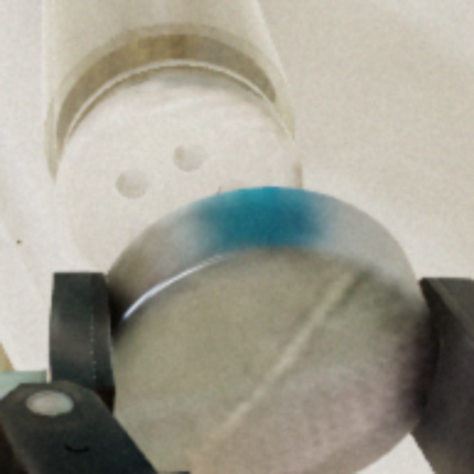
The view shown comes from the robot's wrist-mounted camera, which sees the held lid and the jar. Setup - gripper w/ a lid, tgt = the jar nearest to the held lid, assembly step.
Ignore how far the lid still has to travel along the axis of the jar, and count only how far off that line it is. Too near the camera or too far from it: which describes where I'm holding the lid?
Too far from it.

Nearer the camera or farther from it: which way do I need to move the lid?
Nearer the camera.

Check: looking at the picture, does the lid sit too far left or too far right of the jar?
Too far right
